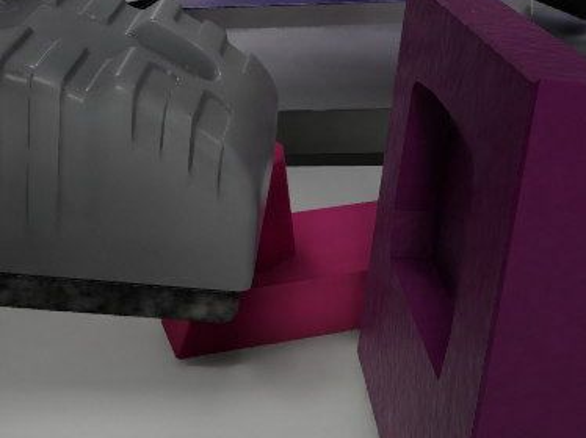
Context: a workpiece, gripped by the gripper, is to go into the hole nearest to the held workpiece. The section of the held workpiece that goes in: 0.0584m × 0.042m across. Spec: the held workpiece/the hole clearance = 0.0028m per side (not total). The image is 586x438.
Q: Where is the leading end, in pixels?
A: (268, 175)
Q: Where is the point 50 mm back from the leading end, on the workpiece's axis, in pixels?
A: (25, 150)
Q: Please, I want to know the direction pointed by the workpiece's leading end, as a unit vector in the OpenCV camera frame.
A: [0.97, 0.12, 0.19]
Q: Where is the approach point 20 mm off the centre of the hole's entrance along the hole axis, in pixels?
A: (332, 205)
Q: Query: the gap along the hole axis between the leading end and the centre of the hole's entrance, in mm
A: 32.3 mm
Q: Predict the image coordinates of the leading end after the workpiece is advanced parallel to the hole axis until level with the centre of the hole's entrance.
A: (412, 184)
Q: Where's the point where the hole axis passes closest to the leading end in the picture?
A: (272, 202)
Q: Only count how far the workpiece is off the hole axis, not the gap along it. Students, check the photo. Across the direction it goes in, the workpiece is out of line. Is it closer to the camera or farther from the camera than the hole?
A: Farther
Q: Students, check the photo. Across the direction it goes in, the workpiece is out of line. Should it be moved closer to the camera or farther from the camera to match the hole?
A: Closer
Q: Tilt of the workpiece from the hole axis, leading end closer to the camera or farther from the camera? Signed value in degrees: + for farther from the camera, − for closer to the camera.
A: -6
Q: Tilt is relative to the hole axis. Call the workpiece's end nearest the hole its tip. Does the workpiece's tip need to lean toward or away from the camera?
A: It needs to lean away from the camera.
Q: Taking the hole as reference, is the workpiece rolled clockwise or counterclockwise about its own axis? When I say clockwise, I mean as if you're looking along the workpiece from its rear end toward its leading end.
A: clockwise
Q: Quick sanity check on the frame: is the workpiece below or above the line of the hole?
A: Above
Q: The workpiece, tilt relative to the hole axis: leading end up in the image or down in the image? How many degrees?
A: down, 2 degrees
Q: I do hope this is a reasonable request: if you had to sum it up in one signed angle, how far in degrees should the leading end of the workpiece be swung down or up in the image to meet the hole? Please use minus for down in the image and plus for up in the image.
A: +2°
